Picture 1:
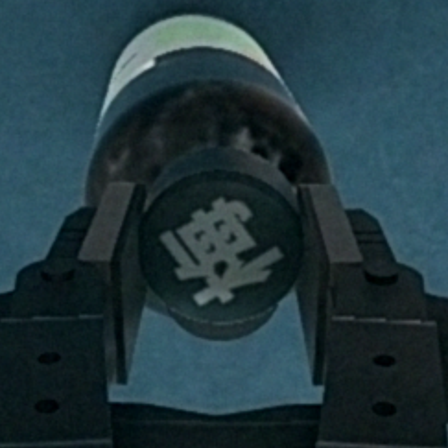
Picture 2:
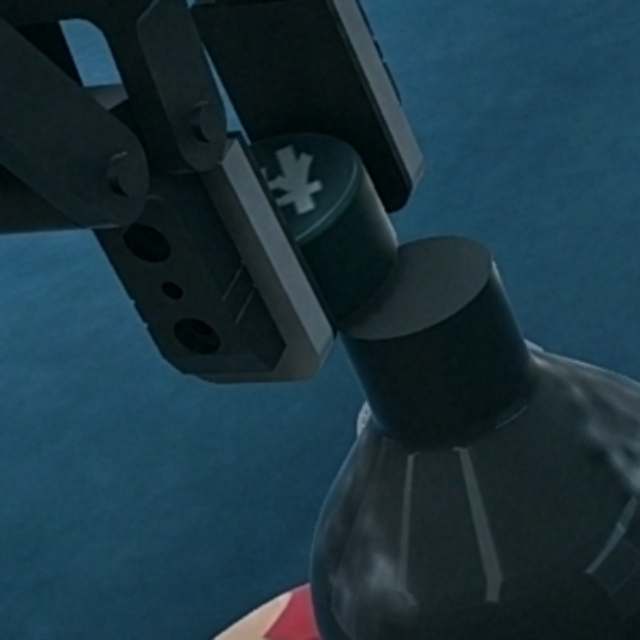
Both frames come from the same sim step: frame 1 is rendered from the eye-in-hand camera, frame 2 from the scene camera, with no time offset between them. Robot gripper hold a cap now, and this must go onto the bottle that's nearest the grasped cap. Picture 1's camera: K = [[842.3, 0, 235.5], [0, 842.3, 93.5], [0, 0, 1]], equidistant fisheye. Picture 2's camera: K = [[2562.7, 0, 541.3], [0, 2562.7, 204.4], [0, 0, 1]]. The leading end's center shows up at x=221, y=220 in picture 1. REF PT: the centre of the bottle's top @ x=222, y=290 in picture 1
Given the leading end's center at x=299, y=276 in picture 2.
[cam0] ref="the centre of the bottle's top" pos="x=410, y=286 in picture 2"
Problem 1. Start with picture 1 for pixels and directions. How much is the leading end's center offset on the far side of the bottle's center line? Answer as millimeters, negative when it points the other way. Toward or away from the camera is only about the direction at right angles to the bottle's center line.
-16
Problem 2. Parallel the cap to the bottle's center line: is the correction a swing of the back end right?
Yes
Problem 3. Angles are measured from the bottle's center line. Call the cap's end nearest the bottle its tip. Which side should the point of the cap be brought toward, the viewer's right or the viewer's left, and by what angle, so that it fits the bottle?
The viewer's left, 5°
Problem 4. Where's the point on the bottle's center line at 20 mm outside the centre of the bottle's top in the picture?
x=230, y=339
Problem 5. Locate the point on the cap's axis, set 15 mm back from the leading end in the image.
x=220, y=253
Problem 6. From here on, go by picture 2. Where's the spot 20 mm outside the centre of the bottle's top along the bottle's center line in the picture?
x=361, y=168
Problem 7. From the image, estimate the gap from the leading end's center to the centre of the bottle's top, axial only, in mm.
3 mm
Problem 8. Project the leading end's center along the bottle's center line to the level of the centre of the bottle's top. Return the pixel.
x=307, y=295
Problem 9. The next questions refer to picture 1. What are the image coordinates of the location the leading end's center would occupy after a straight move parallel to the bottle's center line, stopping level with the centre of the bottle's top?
x=220, y=214
